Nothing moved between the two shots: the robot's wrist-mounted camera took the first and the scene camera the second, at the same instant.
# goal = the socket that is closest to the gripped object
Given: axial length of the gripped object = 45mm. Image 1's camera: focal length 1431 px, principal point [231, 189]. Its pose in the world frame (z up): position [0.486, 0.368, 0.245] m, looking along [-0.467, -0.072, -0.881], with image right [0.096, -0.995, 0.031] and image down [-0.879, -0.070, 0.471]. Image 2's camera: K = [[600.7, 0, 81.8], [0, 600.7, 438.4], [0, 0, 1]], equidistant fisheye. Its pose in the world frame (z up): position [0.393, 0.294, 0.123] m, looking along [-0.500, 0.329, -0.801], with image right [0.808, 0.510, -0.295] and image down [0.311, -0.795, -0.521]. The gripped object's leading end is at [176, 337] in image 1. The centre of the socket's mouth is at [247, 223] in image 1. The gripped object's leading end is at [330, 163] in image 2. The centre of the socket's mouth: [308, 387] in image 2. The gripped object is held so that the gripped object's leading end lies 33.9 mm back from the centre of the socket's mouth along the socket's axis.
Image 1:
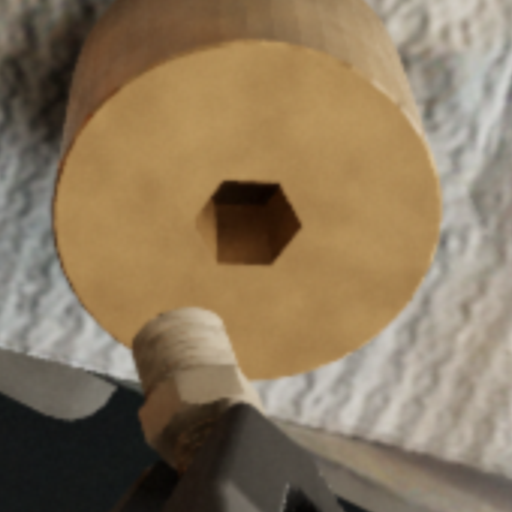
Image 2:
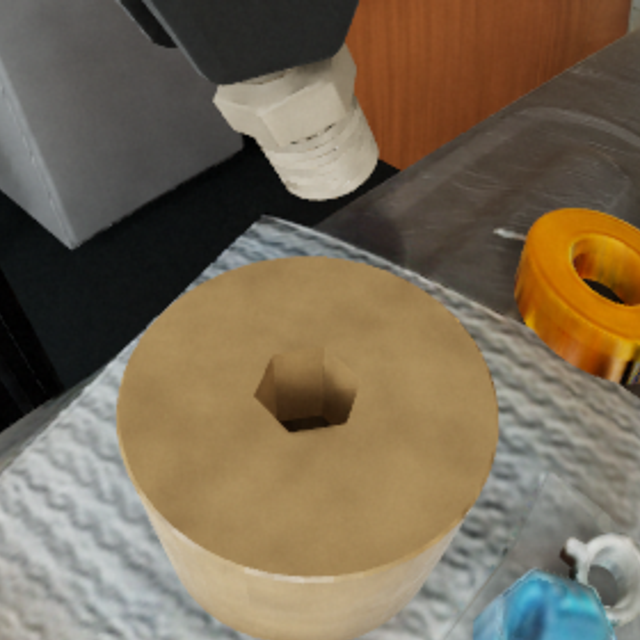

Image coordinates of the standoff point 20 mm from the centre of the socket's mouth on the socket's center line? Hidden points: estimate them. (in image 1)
[253, 290]
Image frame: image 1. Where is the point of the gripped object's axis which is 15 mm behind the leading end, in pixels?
[205, 422]
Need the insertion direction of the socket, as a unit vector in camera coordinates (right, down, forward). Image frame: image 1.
[-0.03, -0.47, 0.88]
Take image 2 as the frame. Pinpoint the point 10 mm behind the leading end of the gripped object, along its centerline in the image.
[300, 107]
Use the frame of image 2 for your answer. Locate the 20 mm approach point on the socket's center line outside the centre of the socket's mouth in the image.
[307, 297]
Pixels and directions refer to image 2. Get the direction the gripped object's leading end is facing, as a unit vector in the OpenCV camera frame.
[0.62, 0.35, 0.71]
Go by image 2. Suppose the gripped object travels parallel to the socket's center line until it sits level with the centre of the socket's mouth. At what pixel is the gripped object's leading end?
[330, 336]
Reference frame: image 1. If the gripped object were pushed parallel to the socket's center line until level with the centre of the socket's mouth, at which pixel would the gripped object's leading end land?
[177, 218]
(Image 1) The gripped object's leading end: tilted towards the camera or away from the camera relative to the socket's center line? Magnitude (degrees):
towards, 17 degrees
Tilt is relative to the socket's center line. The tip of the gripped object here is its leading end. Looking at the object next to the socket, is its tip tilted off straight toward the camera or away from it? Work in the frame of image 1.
Its tip is tilted off toward the camera.
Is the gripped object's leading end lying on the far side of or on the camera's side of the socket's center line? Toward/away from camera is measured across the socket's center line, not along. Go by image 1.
camera's side
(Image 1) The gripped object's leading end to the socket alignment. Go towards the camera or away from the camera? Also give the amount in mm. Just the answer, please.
away, 1.6 mm
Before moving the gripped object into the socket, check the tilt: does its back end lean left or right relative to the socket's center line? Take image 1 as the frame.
right
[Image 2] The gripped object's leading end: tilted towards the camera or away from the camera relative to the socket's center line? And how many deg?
away, 11 degrees
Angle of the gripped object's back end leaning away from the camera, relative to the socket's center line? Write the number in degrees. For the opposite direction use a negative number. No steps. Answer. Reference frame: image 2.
-11
